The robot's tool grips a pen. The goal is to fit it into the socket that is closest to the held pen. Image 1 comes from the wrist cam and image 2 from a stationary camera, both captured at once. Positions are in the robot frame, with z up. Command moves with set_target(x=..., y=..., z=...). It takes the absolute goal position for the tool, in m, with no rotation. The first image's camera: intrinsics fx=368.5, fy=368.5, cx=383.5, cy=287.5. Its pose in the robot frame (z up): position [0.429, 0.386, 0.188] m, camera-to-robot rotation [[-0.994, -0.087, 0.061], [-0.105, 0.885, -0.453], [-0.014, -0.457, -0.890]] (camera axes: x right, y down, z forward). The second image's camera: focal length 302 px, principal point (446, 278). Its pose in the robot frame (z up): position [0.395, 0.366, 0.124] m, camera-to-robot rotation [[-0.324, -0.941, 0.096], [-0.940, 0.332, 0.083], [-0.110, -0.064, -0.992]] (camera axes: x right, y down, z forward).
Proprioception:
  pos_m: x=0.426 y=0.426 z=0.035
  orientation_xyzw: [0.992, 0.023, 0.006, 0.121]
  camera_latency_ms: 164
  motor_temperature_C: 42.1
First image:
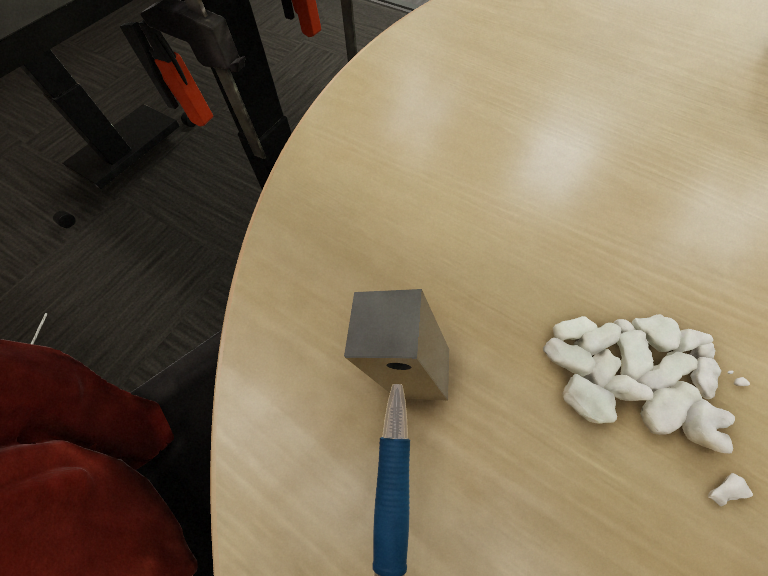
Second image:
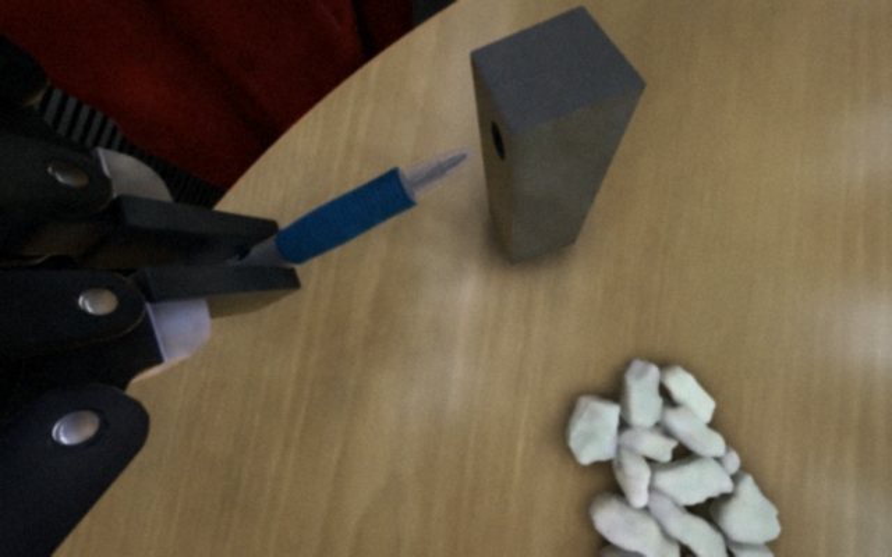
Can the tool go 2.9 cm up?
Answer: set_target(x=0.426, y=0.426, z=0.064)
